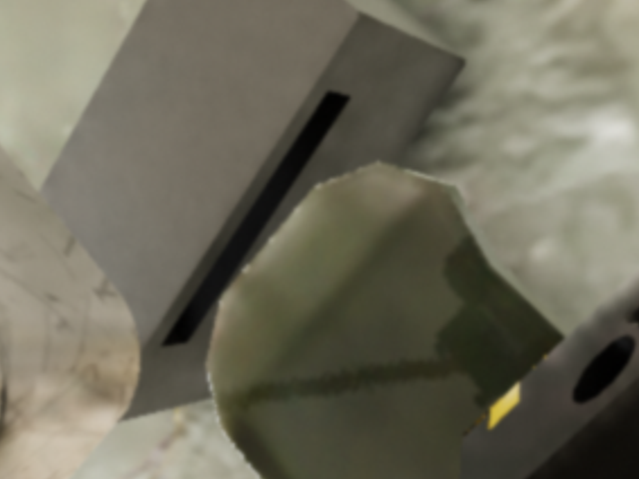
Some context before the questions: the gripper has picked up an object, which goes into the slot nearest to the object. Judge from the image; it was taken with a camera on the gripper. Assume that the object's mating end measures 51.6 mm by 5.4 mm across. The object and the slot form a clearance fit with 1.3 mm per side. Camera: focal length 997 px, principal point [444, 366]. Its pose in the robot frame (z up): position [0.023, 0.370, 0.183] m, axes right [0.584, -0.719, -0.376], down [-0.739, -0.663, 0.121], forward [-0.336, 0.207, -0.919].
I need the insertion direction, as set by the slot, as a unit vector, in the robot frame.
[0.00, 1.00, 0.00]
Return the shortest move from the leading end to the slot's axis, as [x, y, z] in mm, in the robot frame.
[-1.8, 0.0, -5.0]
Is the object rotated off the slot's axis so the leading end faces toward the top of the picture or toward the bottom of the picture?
up
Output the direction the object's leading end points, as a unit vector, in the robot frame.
[0.09, 1.00, -0.03]
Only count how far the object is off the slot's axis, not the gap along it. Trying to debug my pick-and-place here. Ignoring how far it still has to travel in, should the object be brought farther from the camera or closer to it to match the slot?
Farther
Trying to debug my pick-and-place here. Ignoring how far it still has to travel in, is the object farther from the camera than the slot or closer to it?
Closer
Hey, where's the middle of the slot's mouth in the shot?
[252, 225]
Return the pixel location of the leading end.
[270, 244]
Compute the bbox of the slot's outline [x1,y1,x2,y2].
[159, 90, 351, 347]
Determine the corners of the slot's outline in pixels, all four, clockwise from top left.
[328, 90], [351, 96], [187, 342], [159, 347]
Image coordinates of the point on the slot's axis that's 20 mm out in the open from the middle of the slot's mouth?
[334, 302]
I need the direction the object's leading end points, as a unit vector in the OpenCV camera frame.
[-0.65, -0.73, 0.20]
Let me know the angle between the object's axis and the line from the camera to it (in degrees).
67
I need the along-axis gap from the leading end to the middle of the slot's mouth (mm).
7.1
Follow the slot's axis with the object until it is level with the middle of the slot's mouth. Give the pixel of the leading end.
[241, 217]
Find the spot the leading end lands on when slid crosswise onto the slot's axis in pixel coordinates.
[281, 252]
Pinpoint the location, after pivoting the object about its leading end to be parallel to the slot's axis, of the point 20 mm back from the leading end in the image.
[356, 325]
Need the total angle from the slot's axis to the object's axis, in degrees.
6
